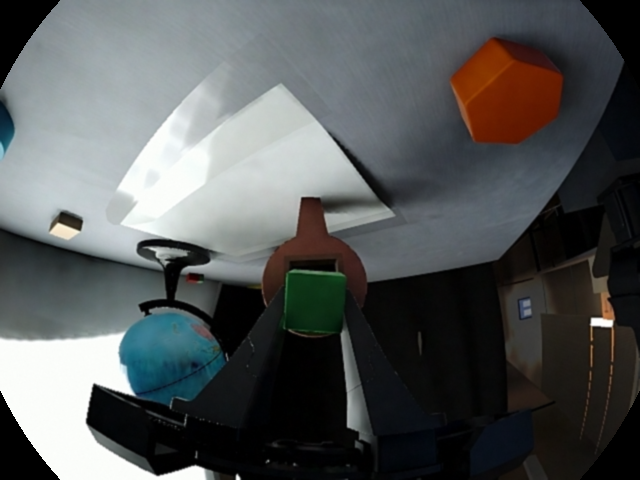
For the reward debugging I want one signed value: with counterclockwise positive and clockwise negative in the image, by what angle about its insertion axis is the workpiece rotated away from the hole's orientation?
-7°
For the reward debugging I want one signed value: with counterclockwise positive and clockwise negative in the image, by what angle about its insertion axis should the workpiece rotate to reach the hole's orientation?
7°
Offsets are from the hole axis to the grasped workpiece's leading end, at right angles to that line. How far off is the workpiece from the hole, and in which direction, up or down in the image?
7.3 mm down
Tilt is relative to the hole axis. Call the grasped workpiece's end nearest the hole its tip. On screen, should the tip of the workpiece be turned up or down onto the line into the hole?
down
